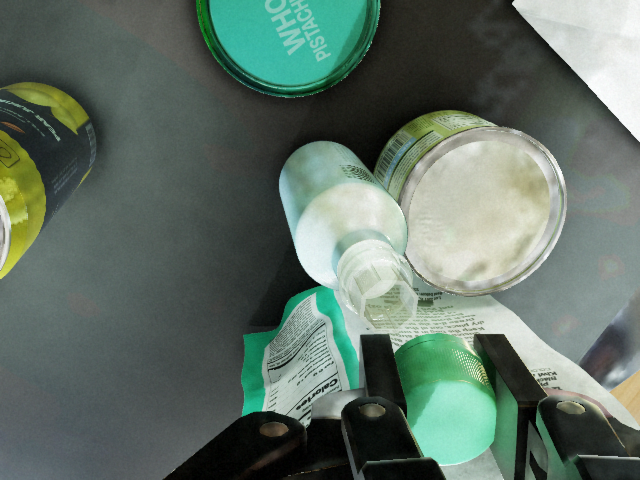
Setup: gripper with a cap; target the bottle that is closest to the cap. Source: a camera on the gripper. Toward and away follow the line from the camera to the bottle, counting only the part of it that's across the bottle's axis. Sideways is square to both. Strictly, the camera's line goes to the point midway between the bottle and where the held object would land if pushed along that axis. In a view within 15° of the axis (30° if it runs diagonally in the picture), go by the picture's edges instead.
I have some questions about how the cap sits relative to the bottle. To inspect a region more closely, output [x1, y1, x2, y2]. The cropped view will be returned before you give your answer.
[240, 190, 530, 480]
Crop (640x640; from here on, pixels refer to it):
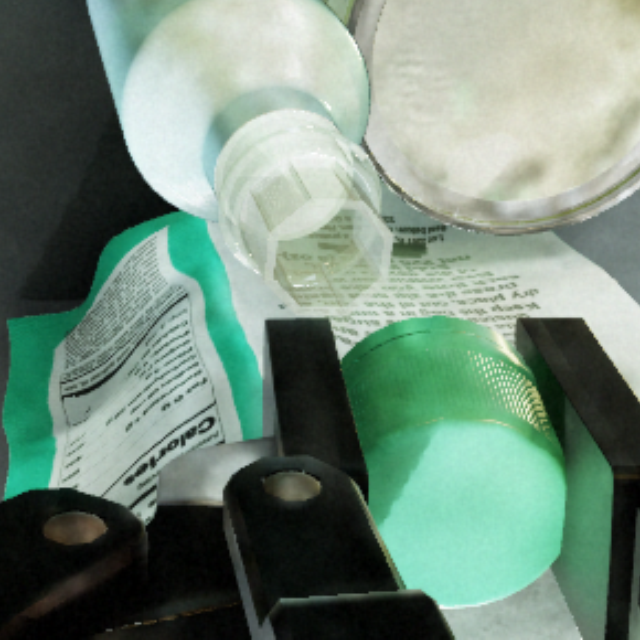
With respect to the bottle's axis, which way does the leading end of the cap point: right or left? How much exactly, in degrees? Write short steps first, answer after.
Leading end at (428, 408)
10 mm back along its center line: (443, 460)
If it were straight, that would be at (456, 457)
The difference has a component of 13.2 px left
At about 9.28 px/mm, that's 13.2 / 9.28 = 1.4 mm
Its tail end leans asin(1.4 / 10) = 8° that way, so its leading end points right
So: Right, 8 degrees
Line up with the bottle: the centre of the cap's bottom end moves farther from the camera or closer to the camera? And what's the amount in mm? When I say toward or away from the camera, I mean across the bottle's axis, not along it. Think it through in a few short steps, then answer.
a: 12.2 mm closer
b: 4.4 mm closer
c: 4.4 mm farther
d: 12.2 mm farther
Leading end at (428, 408), bottle at (328, 258)
Gap along the axis ≈ 50.0 mm
Pushed straight on, it lands at (327, 229)
Its miss has a component of 26.4 px closer to the camera
Scale that way ≈ 6.03 px/mm
Offset = 26.4 / 6.03 = 4.4 mm
So: c
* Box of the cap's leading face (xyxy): [322, 314, 535, 497]
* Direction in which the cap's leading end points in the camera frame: [0.01, -0.37, 0.93]
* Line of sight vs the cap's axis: 34 degrees
